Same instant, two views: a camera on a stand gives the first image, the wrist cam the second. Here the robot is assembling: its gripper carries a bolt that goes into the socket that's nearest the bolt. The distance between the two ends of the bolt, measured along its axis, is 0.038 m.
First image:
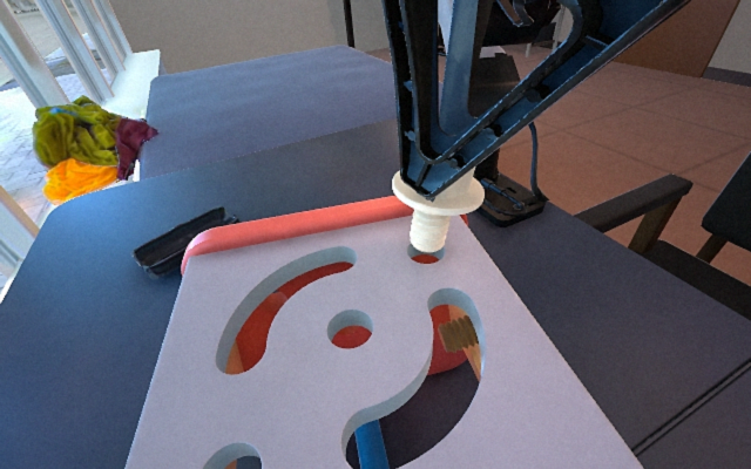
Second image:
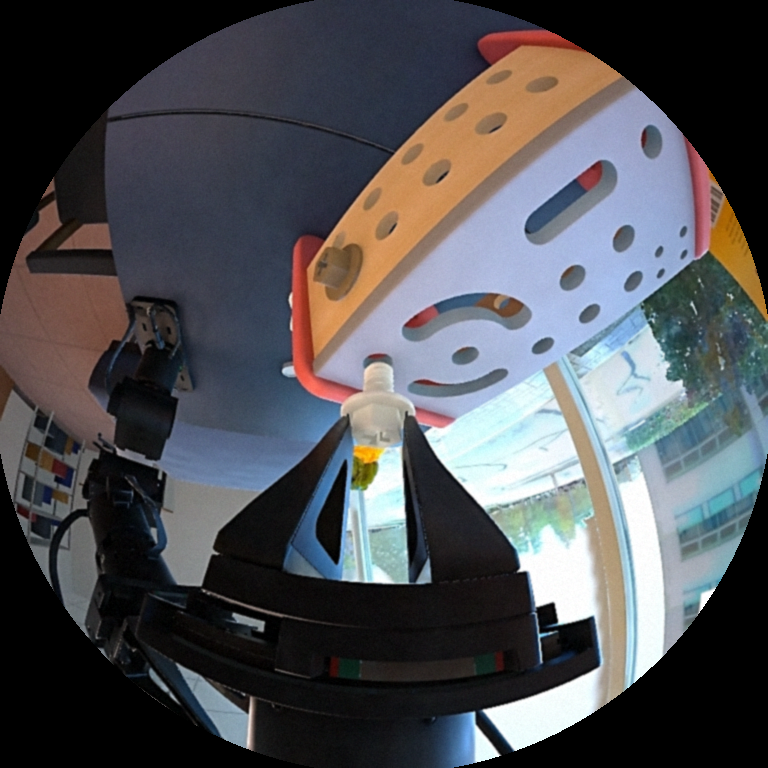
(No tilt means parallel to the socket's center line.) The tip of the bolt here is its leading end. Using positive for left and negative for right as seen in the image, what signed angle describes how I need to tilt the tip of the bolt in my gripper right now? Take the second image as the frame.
6°

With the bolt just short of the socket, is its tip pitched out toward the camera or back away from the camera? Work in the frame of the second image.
Back away from the camera

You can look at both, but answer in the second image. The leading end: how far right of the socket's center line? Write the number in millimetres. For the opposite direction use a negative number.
0.6
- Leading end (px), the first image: [425, 244]
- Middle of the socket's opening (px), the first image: [425, 250]
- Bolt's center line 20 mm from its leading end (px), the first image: [434, 202]
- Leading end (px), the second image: [379, 368]
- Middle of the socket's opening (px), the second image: [377, 363]
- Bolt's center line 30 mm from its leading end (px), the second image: [378, 421]
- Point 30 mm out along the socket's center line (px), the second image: [384, 416]
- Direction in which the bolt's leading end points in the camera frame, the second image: [0.01, -0.79, 0.61]
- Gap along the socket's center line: 4.0 mm
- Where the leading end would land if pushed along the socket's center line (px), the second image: [378, 362]
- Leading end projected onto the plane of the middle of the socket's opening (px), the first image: [425, 251]

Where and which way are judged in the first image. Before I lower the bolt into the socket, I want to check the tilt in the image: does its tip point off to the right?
No

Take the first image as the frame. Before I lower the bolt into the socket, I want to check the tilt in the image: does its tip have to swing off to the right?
Yes
